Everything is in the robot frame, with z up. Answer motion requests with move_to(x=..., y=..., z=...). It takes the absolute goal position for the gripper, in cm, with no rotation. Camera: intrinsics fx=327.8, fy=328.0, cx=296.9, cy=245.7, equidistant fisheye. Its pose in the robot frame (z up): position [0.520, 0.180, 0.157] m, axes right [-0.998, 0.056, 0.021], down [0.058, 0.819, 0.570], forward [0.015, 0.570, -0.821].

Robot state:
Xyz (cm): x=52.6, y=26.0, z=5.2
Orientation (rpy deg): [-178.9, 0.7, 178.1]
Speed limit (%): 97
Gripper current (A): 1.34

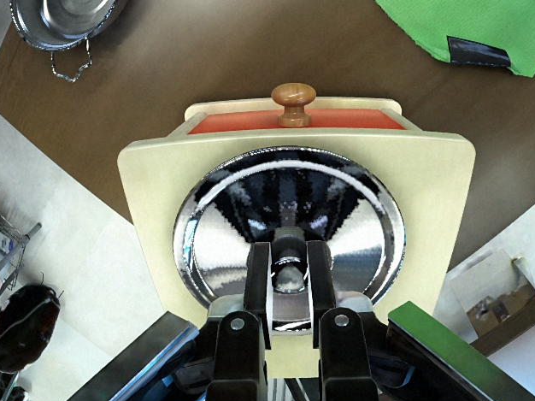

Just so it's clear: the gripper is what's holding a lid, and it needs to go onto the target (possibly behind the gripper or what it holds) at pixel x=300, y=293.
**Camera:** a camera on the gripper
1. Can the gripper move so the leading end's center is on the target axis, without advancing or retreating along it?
move_to(x=52.0, y=28.8, z=5.2)
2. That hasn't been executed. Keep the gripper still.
move_to(x=52.6, y=26.0, z=5.2)
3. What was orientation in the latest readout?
[-178.9, 0.7, 178.1]
